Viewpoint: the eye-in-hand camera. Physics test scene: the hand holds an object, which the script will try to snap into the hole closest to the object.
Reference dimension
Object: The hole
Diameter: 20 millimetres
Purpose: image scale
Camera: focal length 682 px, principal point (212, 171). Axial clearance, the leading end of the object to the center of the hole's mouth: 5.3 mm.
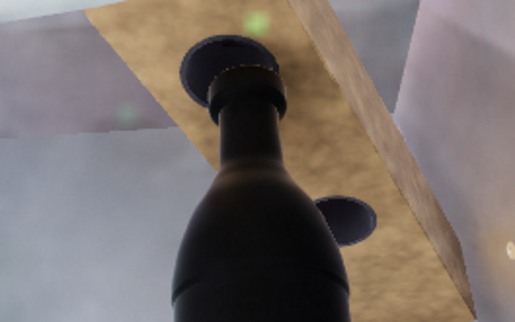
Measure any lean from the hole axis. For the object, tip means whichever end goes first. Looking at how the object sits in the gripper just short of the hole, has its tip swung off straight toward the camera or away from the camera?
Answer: Its tip has swung 9° toward the camera.
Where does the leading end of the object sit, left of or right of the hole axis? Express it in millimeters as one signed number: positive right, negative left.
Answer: 4
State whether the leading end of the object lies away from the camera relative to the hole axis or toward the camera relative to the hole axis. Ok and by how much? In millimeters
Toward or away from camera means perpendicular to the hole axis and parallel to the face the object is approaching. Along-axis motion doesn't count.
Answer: toward, 1 mm
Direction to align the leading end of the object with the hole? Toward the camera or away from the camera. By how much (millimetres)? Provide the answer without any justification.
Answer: away, 1 mm
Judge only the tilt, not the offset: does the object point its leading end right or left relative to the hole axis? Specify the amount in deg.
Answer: left, 5 degrees
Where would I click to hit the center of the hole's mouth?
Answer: (229, 76)
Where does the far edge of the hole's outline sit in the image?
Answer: (227, 109)
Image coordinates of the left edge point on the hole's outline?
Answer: (185, 73)
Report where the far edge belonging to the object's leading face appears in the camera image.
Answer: (243, 112)
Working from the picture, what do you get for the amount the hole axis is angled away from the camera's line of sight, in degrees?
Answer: 39 degrees
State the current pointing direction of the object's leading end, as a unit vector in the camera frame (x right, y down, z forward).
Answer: [-0.02, -0.83, 0.56]
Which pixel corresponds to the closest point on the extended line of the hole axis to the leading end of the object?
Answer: (228, 91)
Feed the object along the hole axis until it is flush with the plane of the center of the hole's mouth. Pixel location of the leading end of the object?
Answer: (247, 73)
